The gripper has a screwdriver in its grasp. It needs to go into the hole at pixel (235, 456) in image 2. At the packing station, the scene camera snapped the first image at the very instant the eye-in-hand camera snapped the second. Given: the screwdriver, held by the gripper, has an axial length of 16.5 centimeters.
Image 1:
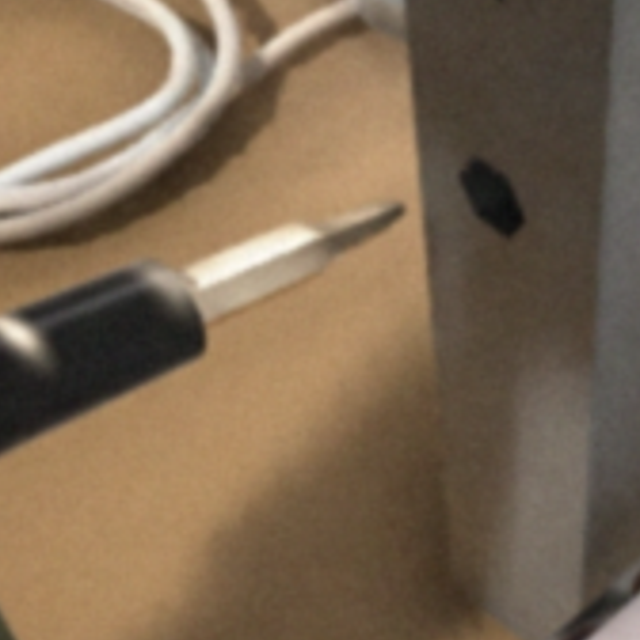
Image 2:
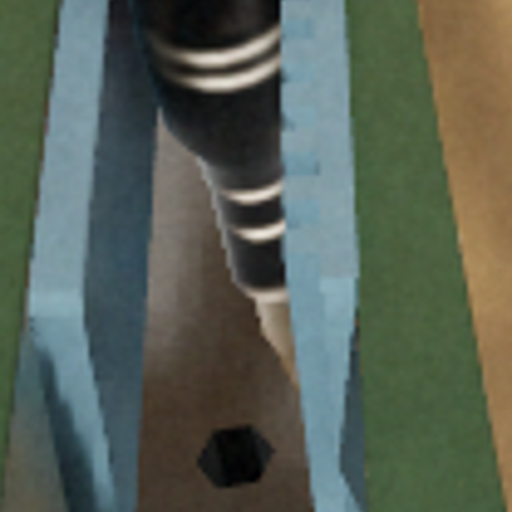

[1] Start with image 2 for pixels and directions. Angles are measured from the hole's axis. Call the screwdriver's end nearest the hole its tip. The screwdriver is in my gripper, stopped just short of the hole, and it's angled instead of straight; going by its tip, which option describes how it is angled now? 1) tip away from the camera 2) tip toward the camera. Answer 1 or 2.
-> 1
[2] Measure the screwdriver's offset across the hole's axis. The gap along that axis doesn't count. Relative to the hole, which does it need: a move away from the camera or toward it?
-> toward
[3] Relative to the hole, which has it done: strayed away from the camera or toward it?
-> away
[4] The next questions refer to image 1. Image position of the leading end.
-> [402, 207]
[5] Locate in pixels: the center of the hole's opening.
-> [491, 197]
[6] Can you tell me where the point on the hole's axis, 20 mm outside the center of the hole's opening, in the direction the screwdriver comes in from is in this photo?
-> [249, 357]
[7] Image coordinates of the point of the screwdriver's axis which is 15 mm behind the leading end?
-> [219, 288]
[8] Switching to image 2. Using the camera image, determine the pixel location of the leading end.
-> [301, 387]
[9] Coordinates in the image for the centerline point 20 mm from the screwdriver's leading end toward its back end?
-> [272, 252]
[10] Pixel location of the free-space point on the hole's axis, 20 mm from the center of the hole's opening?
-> [196, 285]
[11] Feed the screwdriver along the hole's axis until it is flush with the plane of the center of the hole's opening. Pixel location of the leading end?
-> [306, 409]
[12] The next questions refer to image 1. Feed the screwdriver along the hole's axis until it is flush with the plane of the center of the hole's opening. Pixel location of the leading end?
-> [430, 190]
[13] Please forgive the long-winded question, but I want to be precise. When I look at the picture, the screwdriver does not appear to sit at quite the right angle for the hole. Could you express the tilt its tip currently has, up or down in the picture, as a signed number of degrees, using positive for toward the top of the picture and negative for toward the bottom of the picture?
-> -7°
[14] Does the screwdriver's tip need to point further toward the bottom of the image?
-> No
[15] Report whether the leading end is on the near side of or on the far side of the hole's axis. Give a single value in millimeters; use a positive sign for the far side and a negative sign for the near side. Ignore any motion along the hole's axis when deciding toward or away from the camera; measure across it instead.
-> 7
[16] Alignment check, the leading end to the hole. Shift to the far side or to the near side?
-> Near side
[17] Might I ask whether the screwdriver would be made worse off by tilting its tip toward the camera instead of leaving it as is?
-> No
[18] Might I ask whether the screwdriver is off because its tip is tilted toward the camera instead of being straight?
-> No
